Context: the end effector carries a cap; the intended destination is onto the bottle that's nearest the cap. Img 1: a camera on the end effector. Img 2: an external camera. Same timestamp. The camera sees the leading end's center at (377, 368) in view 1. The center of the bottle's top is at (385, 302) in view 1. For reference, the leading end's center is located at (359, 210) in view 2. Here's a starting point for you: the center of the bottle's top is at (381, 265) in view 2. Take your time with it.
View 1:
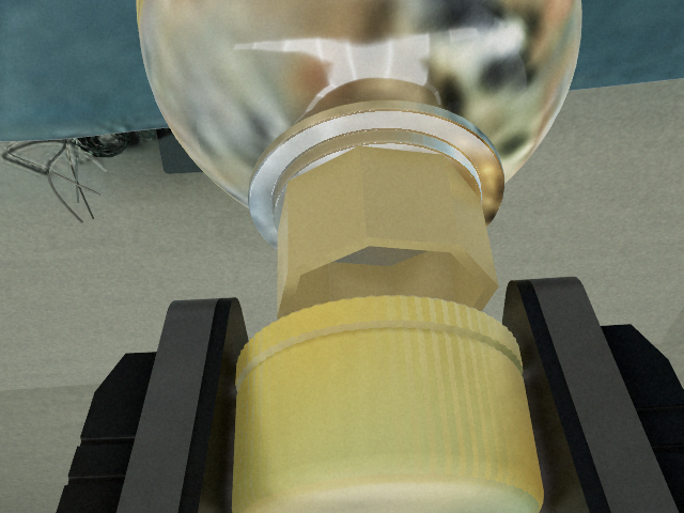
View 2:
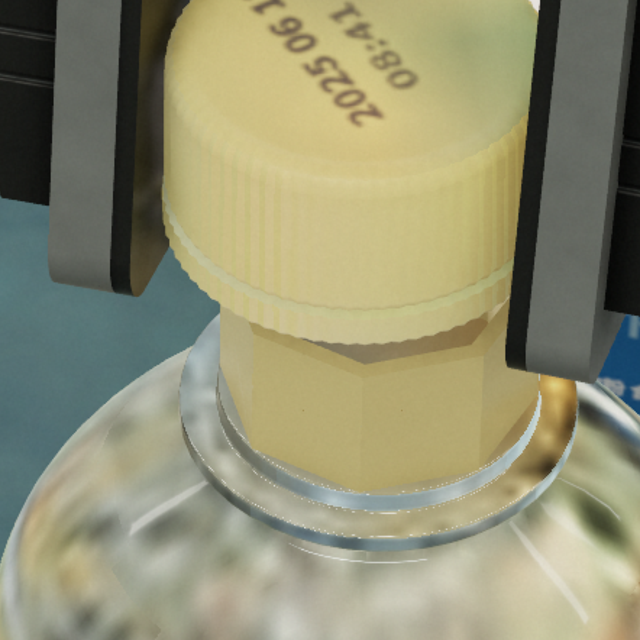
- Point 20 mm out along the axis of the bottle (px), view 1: (402, 477)
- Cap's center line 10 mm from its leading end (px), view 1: (383, 457)
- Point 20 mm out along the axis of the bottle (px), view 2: (386, 76)
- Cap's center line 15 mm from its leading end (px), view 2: (360, 66)
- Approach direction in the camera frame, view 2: [-0.01, 0.72, 0.70]
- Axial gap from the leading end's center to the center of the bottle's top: 7.2 mm
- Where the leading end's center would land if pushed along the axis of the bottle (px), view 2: (357, 277)
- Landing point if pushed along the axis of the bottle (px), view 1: (373, 312)

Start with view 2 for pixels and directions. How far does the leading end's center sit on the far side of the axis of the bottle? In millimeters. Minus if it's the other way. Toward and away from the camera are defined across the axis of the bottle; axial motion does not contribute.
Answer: -1.4

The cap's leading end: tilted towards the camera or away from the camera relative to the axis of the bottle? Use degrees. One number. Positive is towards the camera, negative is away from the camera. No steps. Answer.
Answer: 0.1

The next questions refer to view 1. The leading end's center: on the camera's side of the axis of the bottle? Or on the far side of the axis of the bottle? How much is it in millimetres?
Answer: Far side, 1.8 mm

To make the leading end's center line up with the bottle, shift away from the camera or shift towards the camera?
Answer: Towards
